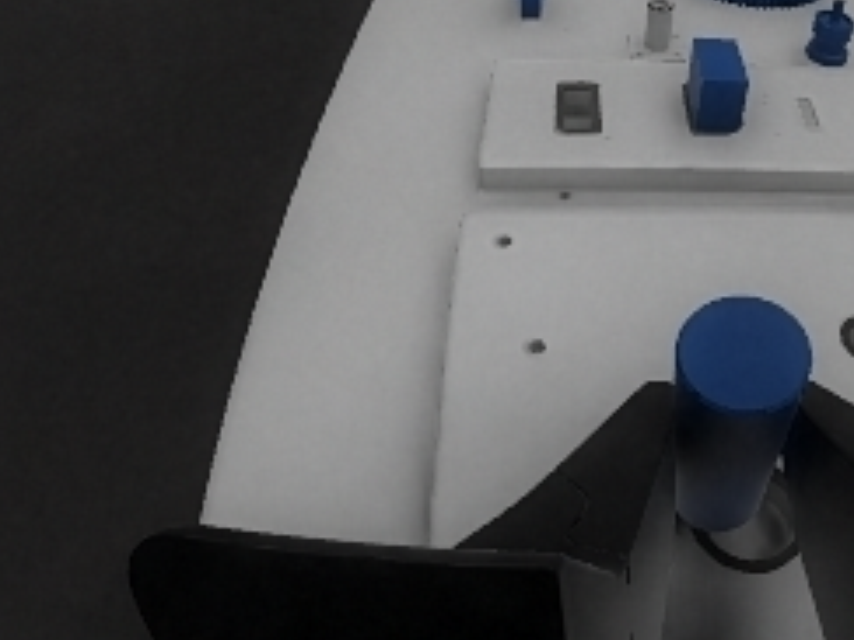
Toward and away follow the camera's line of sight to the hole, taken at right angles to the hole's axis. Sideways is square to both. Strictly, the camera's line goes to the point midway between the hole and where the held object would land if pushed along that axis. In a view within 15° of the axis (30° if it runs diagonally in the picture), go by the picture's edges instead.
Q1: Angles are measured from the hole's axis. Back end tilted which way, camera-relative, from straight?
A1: Toward the camera.

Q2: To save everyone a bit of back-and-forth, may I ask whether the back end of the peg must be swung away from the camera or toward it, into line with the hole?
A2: Away

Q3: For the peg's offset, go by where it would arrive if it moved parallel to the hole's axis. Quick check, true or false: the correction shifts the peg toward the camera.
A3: True

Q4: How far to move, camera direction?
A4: 1 mm toward the camera.

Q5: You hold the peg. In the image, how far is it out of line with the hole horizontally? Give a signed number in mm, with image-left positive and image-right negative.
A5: +7 mm

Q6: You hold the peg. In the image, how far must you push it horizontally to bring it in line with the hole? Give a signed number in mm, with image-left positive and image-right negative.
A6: -7 mm
